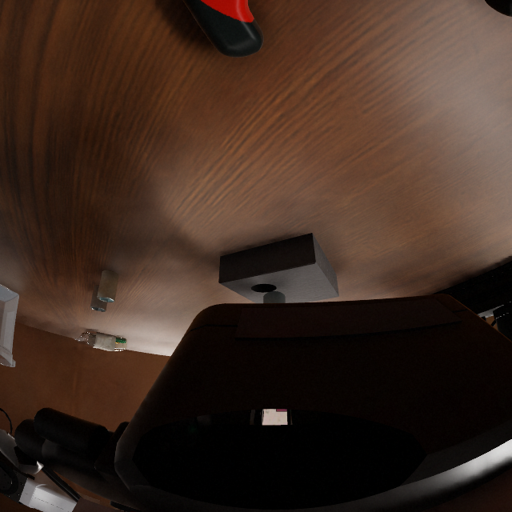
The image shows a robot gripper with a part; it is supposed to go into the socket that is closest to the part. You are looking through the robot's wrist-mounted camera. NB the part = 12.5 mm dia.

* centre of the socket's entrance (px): [263, 288]
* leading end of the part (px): [274, 296]
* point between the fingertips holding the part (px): [274, 320]
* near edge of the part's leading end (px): [274, 290]
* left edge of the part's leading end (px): [263, 296]
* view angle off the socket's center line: 70°
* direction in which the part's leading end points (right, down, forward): [0.02, -0.78, 0.63]
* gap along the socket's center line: 5 mm
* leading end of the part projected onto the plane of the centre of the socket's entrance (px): [274, 288]

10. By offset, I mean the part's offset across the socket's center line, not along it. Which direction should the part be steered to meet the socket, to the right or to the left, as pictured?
It should be steered to the left.

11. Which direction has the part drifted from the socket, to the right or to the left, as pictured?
It has drifted to the right.

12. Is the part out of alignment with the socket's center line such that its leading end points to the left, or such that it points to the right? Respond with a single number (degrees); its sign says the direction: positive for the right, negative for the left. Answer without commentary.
1

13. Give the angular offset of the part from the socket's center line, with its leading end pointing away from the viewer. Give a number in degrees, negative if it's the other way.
12

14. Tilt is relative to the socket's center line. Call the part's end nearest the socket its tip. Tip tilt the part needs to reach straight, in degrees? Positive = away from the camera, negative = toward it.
-12°

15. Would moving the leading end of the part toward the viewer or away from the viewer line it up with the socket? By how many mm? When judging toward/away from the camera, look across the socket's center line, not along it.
0 mm
